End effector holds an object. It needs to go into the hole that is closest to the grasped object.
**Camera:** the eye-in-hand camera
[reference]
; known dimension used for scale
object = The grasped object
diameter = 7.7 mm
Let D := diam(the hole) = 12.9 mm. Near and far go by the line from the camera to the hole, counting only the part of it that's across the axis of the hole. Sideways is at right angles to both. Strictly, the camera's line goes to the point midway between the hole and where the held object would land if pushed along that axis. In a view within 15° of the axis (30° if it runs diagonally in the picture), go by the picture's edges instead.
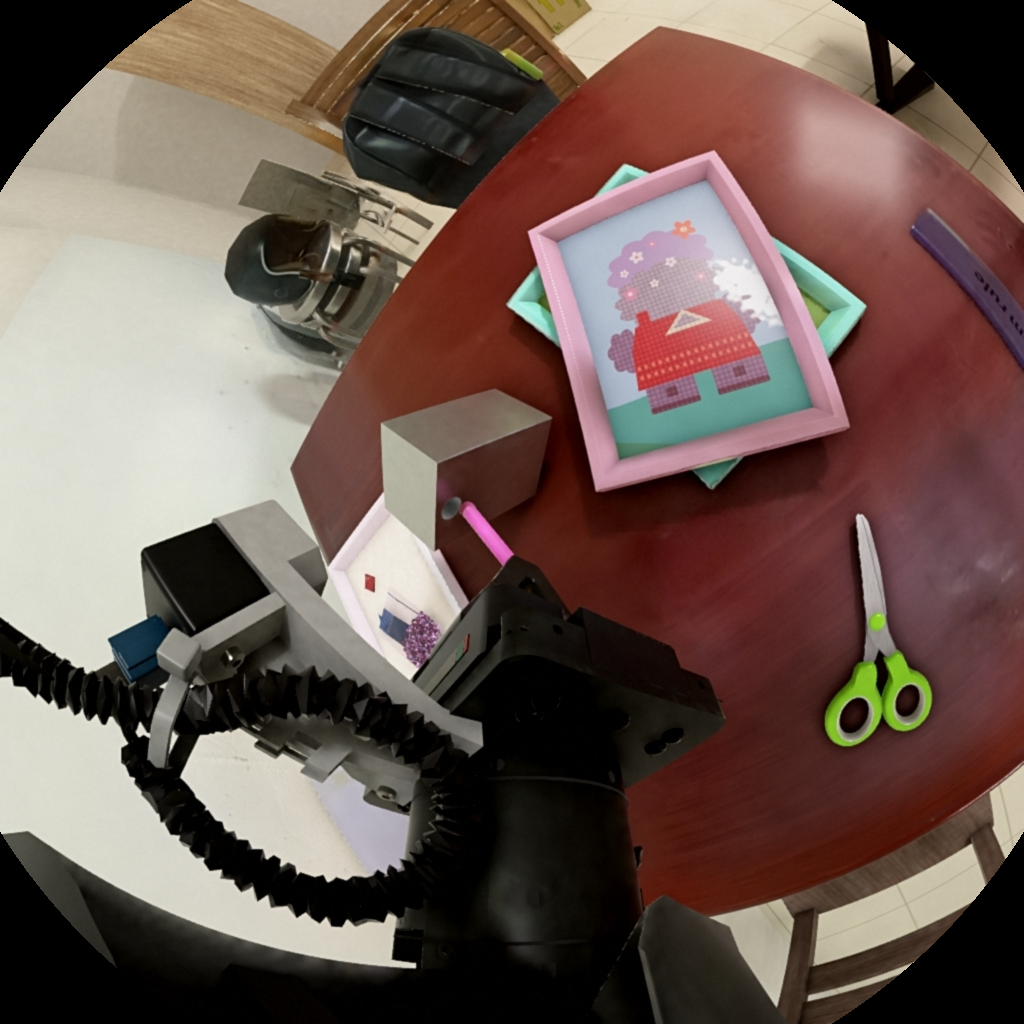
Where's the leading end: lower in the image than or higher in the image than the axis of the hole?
Higher

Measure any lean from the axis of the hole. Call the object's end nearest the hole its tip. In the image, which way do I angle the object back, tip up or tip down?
Tip down

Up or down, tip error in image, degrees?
Up 12°

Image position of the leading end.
(464, 506)

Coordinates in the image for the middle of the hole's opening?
(451, 508)

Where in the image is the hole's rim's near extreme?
(445, 504)

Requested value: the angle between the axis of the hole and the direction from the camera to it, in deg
55

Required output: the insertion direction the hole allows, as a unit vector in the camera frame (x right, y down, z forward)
[-0.72, -0.51, 0.47]

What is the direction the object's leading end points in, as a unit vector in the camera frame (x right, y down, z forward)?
[-0.59, -0.67, 0.46]

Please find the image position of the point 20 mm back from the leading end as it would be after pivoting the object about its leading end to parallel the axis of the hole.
(492, 527)

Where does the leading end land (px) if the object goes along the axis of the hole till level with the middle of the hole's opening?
(456, 499)
